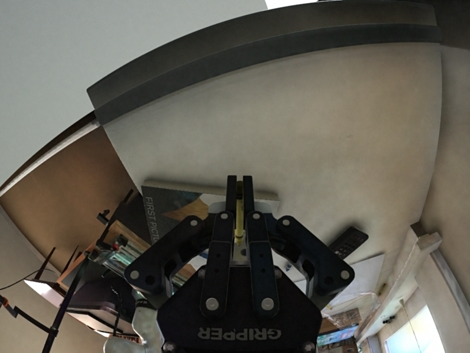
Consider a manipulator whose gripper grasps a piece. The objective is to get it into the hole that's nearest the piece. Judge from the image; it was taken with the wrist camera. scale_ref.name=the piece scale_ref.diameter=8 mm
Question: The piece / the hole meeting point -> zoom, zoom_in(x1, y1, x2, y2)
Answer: zoom_in(190, 200, 290, 300)
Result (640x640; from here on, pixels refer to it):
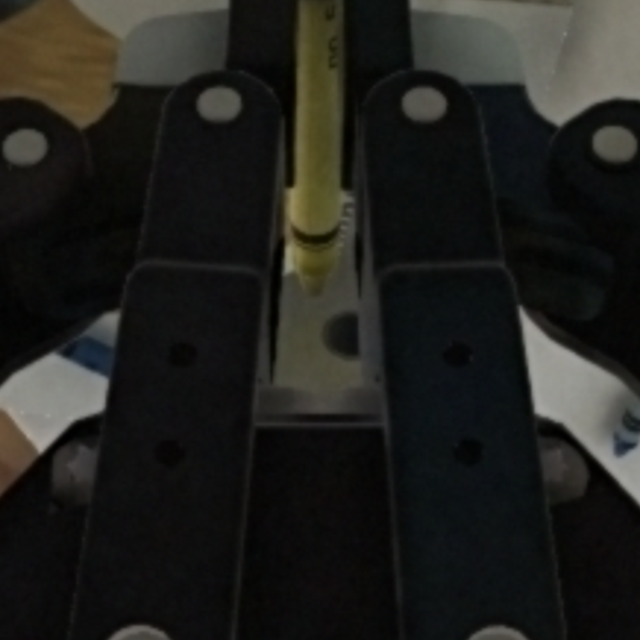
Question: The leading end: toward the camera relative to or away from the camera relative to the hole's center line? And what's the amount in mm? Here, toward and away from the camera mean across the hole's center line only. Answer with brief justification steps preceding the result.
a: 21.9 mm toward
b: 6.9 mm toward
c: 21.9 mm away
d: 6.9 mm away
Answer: Leading end at (314, 292), hole at (353, 335)
Gap along the axis ≈ 3.0 mm
Pushed straight in, it lands at (313, 302)
Its miss has a component of 31.0 px away from the camera
Scale that way ≈ 4.52 px/mm
Offset = 31.0 / 4.52 = 6.9 mm
Final answer: d
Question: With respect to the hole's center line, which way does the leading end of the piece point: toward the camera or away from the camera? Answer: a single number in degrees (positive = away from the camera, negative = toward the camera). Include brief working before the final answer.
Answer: Leading end at (314, 292)
50 mm back along its center line: (317, 108)
If it were straight, that would be at (318, 77)
The difference has a component of 28.9 px toward the camera
At about 4.62 px/mm, that's 28.9 / 4.62 = 6.3 mm
Its tail end leans asin(6.3 / 50) = 7° that way, so its leading end points away from the camera
Final answer: 7
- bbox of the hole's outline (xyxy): [327, 315, 379, 355]
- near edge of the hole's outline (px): (352, 355)
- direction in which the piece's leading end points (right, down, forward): [0.01, 0.77, 0.63]
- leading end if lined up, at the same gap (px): (354, 324)
